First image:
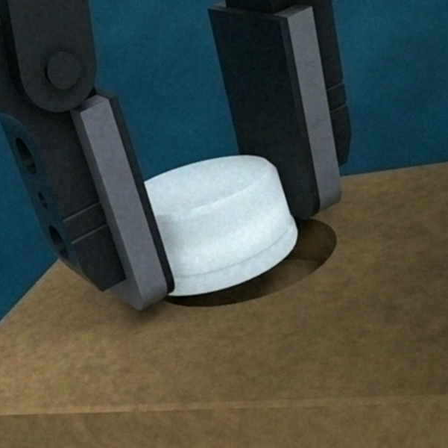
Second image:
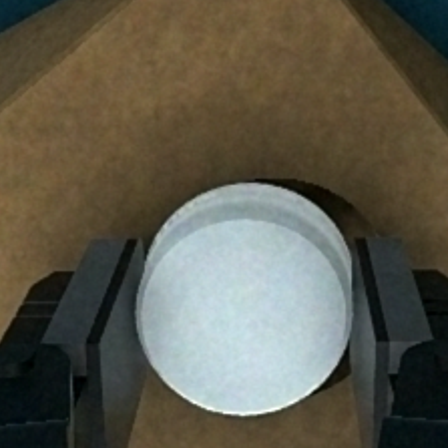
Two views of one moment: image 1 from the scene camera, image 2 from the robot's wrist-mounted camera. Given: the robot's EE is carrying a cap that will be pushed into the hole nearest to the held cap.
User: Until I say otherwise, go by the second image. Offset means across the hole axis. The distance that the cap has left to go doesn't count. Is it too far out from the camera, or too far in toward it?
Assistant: Too far in toward the camera, 2.2 mm.
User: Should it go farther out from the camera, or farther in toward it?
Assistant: Farther out from the camera, 2.2 mm.
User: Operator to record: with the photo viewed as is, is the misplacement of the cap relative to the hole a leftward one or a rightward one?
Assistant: Leftward
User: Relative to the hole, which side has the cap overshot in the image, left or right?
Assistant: Left
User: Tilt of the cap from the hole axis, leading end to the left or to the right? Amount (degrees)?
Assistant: Right, 1°
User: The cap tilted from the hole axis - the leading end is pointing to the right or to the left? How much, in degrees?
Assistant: Right, 1°
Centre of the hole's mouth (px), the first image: (242, 258)
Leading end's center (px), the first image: (218, 257)
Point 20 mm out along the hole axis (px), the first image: (215, 159)
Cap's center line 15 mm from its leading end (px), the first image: (195, 184)
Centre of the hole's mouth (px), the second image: (275, 292)
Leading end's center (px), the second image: (249, 282)
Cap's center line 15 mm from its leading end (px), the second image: (246, 315)
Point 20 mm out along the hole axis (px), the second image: (277, 339)
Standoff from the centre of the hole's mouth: 1.5 mm
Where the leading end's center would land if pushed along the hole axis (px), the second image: (250, 279)
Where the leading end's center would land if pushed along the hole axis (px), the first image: (220, 264)
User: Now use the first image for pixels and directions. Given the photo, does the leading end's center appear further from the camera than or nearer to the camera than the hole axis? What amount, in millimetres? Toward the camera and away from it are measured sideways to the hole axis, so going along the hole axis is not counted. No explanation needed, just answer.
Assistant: Further, 0.2 mm
